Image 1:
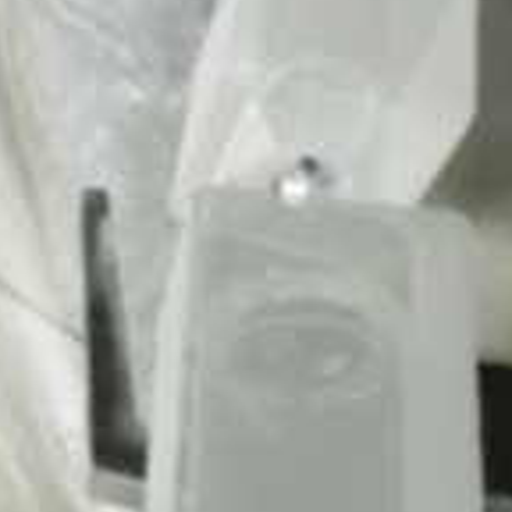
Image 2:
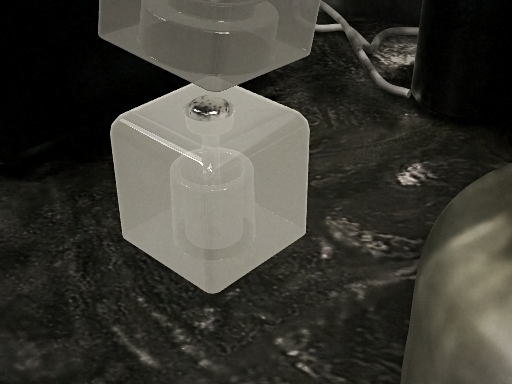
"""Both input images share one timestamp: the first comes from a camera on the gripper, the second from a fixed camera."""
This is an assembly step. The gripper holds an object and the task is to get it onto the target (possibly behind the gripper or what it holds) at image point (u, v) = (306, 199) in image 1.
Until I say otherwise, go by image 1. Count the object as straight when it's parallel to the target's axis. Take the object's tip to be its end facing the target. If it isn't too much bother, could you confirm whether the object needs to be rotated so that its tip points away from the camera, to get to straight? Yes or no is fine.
Yes
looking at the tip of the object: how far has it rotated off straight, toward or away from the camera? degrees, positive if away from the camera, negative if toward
-7°
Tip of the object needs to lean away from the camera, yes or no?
Yes
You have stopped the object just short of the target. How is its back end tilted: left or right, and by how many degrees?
Right, 4°
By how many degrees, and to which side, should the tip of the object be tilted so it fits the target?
4° to the right
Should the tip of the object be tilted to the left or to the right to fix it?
The tip should be tilted to the right.
